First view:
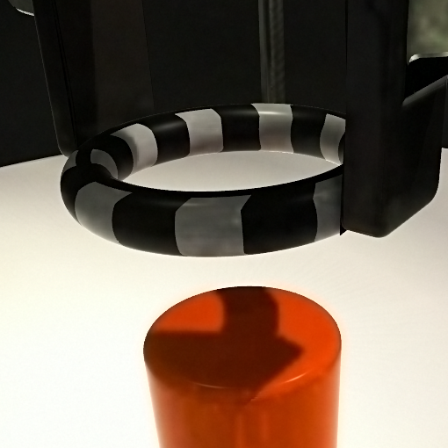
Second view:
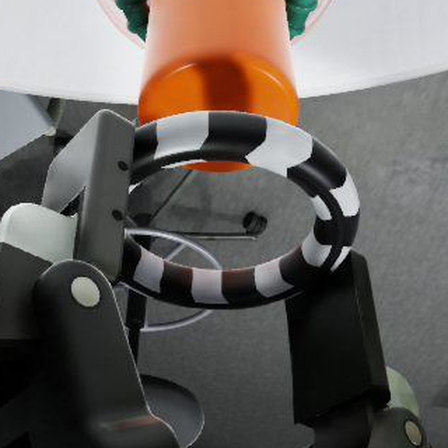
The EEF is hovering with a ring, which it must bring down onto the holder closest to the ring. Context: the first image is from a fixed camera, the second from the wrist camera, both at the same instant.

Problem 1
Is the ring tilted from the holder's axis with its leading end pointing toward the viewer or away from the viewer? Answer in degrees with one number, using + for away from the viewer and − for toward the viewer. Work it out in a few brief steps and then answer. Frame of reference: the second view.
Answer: If it were straight, the ring would be seen about 49° from end-on
It's seen about 49° from end-on
Its rear end leans 49 - 49 = 0°
Answer: 0
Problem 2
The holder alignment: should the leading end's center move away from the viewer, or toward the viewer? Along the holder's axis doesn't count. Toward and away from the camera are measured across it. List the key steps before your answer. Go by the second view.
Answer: The second view: leading end at [218, 203], holder at [218, 123]
The first view: leading end at [232, 194], holder at [241, 327]
Let g be the gap along the axis, d the offset away from the second view's camera, and s the offset to the right in the second view
s ≈ -0.1 mm
In the second view it looks 17.6 mm out along the axis: 0.68 g + 0.73 d = 17.6
In the first view it looks 24.9 mm out along the axis: 0.84 g - 0.54 d = 24.9
Solving: g = 28.2 mm, d = -2.2 mm
Answer: away
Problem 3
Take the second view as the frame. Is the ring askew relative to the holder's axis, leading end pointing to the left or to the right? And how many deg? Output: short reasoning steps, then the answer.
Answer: Leading end at [218, 203]
10 mm back along its center line: [217, 238]
If it were straight, that would be at [218, 239]
The difference has a component of 0.5 px to the left
At about 4.71 px/mm, that's 0.5 / 4.71 = 0.1 mm
Its rear end leans asin(0.1 / 10) = 1° that way, so its leading end points to the right
Answer: right, 1°
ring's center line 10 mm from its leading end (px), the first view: [228, 141]
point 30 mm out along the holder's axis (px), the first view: [232, 189]
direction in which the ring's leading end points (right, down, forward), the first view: [0.04, 0.87, 0.49]
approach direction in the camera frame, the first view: [0.03, 0.87, 0.50]
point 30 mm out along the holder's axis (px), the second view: [218, 216]
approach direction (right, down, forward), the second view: [0.00, -0.76, 0.65]
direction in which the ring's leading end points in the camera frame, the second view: [0.01, -0.76, 0.65]
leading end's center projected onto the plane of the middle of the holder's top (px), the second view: [217, 116]
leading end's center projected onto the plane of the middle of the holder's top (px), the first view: [240, 322]
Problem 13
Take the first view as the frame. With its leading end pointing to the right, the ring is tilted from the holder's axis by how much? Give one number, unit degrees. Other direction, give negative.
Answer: 1
